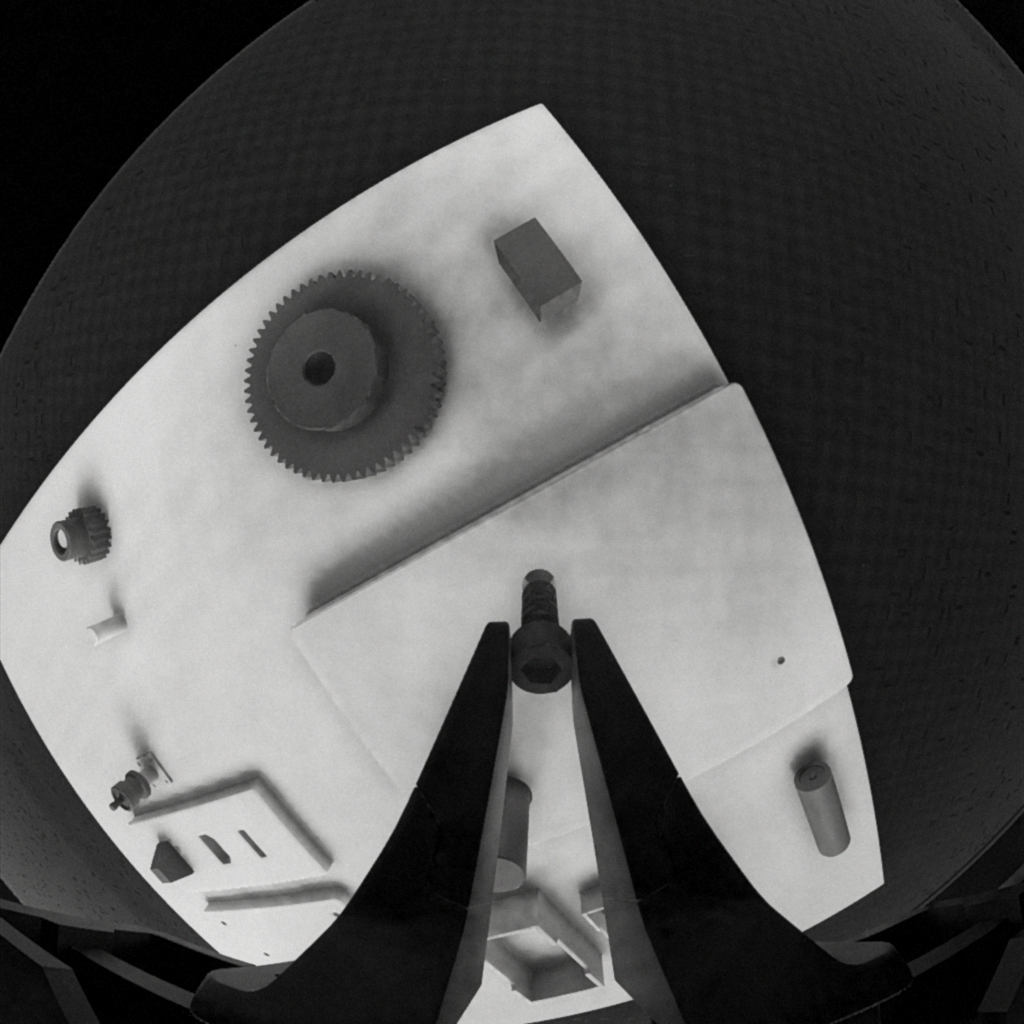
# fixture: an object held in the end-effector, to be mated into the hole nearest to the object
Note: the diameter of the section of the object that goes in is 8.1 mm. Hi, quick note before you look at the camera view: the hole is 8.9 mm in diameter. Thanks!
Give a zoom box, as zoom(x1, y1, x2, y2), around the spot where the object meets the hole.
zoom(450, 530, 630, 710)
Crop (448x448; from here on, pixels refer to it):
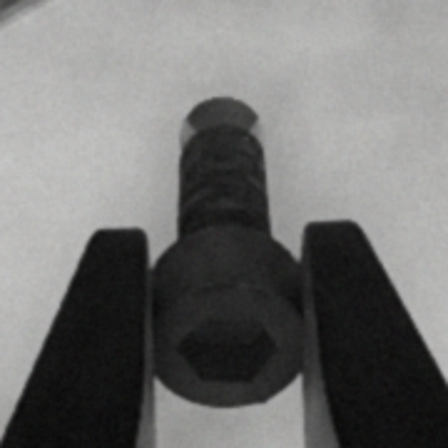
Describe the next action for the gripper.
Swing the object's tail end 14.5° nearer to the camera, pivoting on its leading end. Move the object 2.2 mm further from the camera. Then guide it straight in.
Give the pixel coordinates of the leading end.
(221, 159)
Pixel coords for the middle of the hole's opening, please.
(221, 137)
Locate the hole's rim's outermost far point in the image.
(221, 177)
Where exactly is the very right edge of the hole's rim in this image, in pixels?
(263, 137)
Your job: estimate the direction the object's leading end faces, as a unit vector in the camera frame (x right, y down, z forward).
[0.03, -0.37, 0.93]
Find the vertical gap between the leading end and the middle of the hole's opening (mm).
15.7 mm
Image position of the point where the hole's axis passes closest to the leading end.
(221, 181)
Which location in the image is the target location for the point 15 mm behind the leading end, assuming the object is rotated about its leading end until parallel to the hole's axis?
(221, 210)
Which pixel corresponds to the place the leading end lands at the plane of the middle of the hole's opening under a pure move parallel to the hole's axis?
(222, 117)
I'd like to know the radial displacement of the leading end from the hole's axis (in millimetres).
2.2 mm
